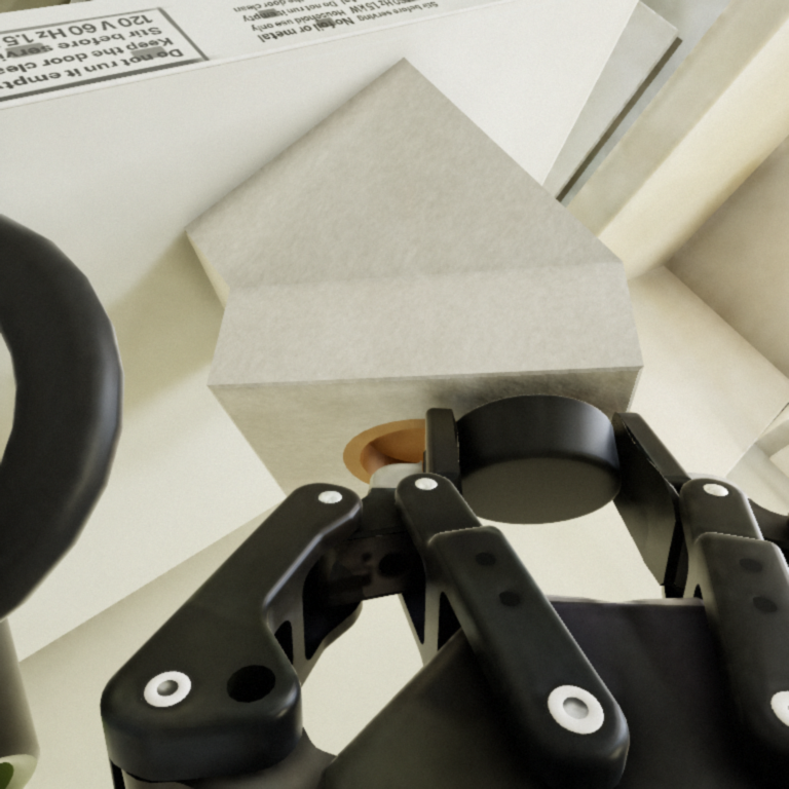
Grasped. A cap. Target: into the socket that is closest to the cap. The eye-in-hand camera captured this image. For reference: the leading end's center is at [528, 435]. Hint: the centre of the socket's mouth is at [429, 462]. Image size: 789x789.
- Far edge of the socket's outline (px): [434, 491]
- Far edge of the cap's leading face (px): [524, 471]
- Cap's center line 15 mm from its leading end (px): [533, 486]
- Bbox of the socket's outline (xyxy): [359, 428, 500, 490]
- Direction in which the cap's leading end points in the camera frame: [0.04, -0.83, 0.55]
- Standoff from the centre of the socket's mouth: 5 mm
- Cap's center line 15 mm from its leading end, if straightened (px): [532, 487]
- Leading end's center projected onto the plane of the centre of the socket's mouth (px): [527, 419]
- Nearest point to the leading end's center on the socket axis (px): [429, 477]

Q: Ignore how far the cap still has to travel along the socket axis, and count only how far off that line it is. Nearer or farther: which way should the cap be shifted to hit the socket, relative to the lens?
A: Farther

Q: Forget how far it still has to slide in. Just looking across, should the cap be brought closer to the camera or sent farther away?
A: farther away

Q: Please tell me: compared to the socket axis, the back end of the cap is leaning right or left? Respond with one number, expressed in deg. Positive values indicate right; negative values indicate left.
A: 1

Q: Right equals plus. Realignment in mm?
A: -28 mm

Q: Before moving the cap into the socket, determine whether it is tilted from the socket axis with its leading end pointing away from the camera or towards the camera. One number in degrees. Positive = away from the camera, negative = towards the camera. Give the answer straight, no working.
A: 1

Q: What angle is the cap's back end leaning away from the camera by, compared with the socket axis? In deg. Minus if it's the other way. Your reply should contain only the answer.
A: -1
